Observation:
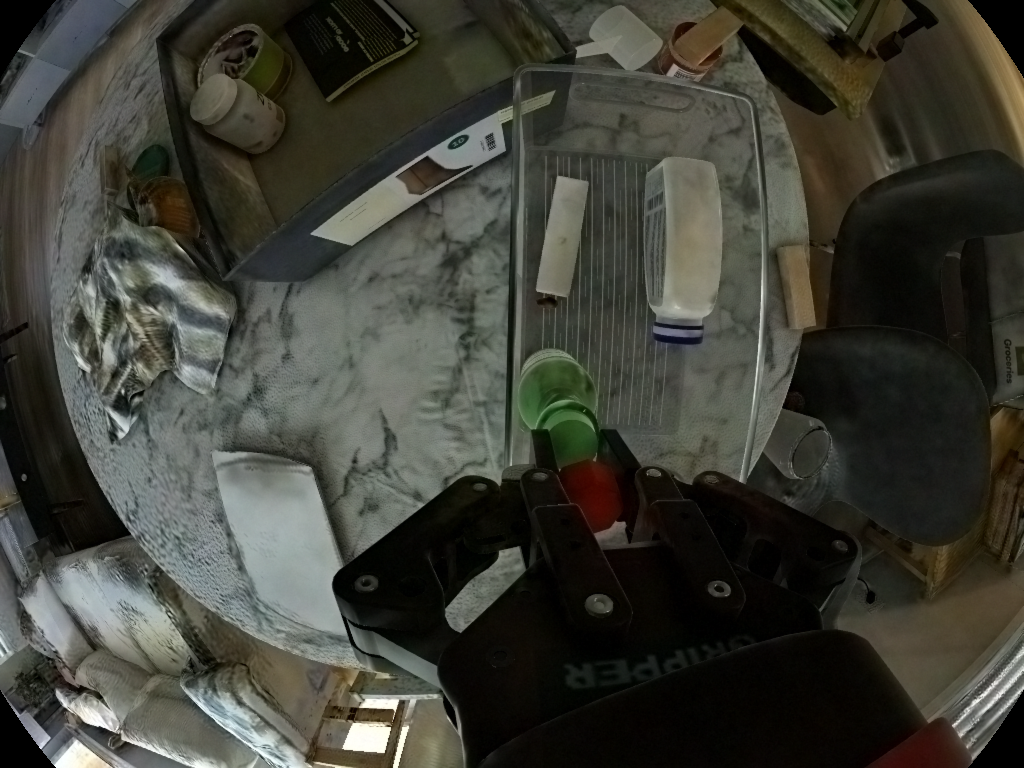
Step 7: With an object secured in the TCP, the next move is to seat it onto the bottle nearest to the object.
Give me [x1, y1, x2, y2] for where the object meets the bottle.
[490, 350, 670, 530]
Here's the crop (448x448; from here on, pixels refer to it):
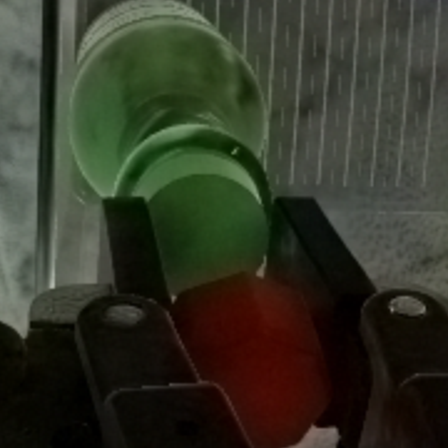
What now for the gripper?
Swing the object's back end 14 degrees toward the camera, pivoting on its leading end. Shift the object 0.92 cm toward the camera. Then slide it straight on.
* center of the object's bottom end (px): (233, 342)
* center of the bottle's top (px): (202, 239)
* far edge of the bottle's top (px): (220, 299)
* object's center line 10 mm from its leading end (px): (246, 386)
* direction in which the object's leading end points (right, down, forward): [-0.02, -0.39, 0.92]
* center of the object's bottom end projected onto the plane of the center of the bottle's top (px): (218, 289)
